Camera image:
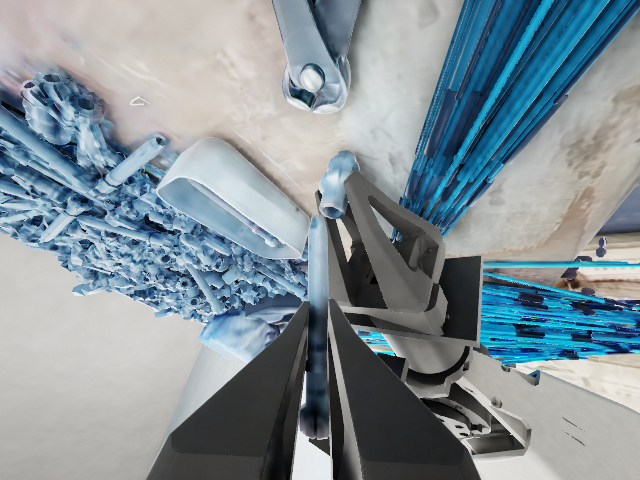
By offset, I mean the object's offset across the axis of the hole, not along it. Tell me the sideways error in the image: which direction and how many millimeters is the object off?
Left, 7 mm
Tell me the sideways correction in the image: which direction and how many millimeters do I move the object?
Right, 7 mm
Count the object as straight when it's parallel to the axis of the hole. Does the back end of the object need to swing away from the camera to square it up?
No
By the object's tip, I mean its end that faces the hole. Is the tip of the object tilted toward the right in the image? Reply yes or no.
no
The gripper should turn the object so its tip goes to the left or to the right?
So the tip goes to the right.
